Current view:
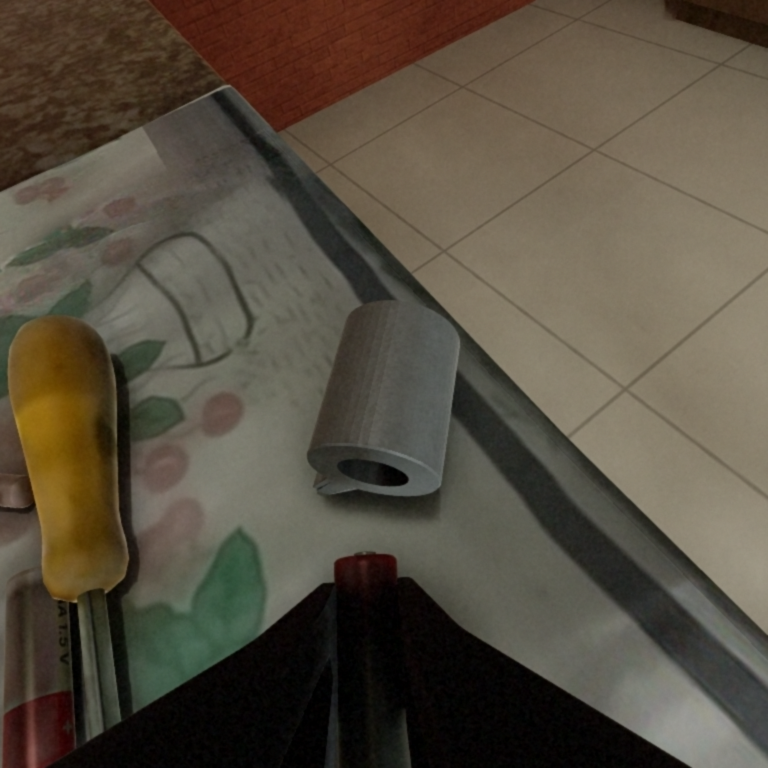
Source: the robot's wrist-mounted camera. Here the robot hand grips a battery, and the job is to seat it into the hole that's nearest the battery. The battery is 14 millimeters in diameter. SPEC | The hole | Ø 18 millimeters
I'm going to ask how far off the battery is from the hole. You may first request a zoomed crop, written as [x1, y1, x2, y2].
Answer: [170, 358, 580, 768]
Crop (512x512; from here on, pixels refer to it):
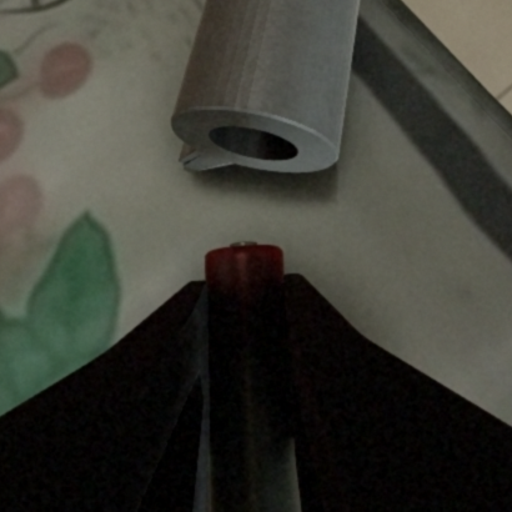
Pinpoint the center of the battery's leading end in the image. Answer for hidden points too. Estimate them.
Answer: (243,242)
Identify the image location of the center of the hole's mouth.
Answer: (253,144)
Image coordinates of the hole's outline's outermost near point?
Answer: (255,129)
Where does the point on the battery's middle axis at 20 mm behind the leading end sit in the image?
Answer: (249,371)
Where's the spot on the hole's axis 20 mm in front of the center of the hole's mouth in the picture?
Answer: (230,249)
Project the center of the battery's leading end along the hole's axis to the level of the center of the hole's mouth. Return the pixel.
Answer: (263,145)
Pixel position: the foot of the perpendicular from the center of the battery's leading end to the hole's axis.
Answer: (232,241)
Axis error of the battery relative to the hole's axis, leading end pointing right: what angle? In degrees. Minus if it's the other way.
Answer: -15
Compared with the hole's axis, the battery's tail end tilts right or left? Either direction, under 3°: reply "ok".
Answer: Right
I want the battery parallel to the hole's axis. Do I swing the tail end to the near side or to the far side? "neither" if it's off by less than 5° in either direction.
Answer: neither
